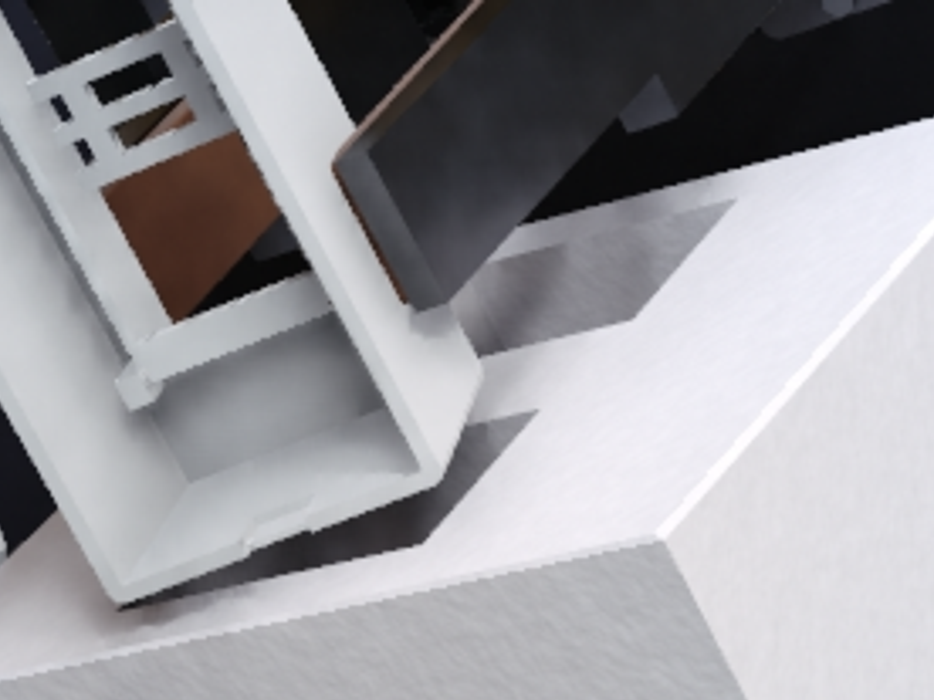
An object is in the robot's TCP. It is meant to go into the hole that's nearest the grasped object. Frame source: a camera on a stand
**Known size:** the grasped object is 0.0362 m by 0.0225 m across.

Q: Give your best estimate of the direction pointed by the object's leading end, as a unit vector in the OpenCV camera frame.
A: [0.45, 0.83, 0.31]
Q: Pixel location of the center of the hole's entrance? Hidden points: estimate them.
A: [332, 509]
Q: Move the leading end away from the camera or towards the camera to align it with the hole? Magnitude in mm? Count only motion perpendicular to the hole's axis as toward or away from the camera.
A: away, 4.4 mm
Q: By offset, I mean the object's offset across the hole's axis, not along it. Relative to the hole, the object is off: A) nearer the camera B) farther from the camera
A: A
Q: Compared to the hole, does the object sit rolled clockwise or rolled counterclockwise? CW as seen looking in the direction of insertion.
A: counterclockwise
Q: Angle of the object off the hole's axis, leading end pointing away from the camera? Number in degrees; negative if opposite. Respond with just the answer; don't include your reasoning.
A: -1
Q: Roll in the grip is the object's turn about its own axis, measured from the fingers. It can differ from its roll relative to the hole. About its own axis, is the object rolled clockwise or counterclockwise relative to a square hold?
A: counterclockwise
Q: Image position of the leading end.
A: [310, 492]
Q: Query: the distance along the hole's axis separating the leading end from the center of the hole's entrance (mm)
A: 3.9 mm
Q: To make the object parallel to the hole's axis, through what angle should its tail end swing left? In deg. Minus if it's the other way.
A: 0
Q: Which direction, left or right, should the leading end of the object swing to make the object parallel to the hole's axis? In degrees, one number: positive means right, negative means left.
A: 0
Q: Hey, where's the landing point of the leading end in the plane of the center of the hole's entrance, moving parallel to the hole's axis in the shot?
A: [328, 527]
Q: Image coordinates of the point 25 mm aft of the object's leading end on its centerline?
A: [186, 265]
